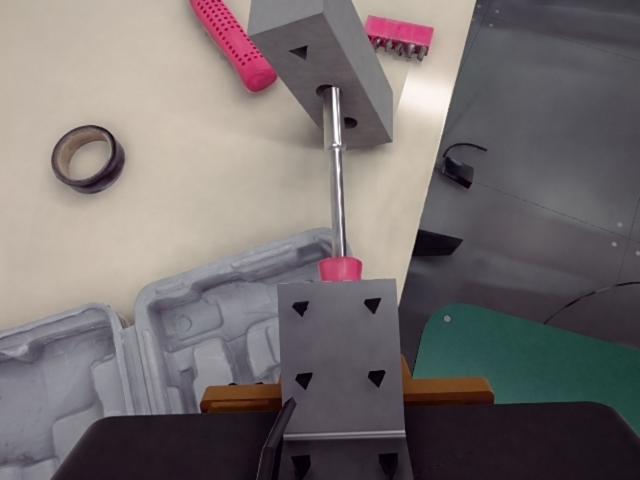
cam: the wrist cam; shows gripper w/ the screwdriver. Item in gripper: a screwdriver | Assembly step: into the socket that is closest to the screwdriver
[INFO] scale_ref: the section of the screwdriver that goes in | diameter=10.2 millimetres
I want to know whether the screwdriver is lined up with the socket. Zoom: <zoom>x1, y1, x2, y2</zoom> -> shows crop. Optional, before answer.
<zoom>280, 50, 380, 150</zoom>
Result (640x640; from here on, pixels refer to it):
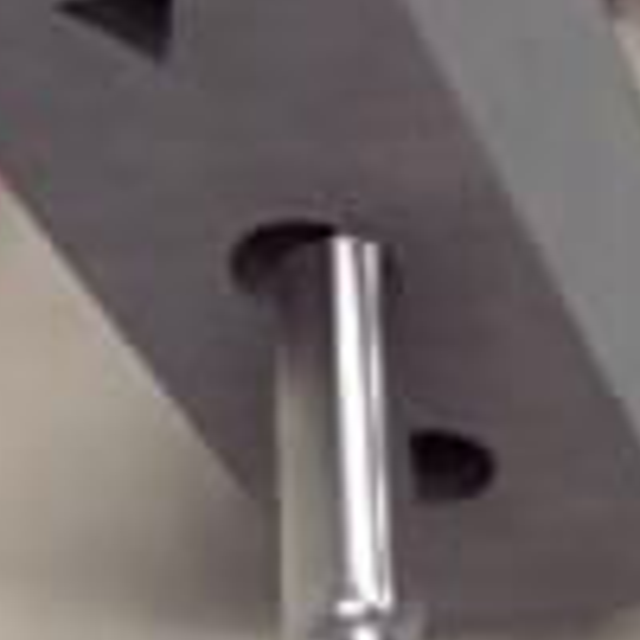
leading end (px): (337, 276)
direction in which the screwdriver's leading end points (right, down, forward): [-0.03, -0.94, 0.33]
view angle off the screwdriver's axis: 52.4°
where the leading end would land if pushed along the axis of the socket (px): (338, 253)
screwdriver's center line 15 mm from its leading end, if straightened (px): (329, 440)
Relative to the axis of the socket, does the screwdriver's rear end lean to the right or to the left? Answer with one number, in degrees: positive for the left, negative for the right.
-4.5
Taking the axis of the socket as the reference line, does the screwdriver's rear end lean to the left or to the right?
right
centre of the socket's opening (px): (299, 267)
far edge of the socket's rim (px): (297, 311)
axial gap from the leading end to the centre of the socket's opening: 2.2 mm
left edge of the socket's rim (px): (228, 263)
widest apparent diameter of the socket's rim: 142 px
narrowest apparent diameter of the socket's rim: 91 px
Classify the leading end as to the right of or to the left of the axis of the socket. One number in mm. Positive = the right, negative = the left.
3.0
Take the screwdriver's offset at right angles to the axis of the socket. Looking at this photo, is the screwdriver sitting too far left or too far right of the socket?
It's sitting too far right.
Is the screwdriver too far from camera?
No
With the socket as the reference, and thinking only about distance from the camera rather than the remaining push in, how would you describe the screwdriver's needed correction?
Further from the camera
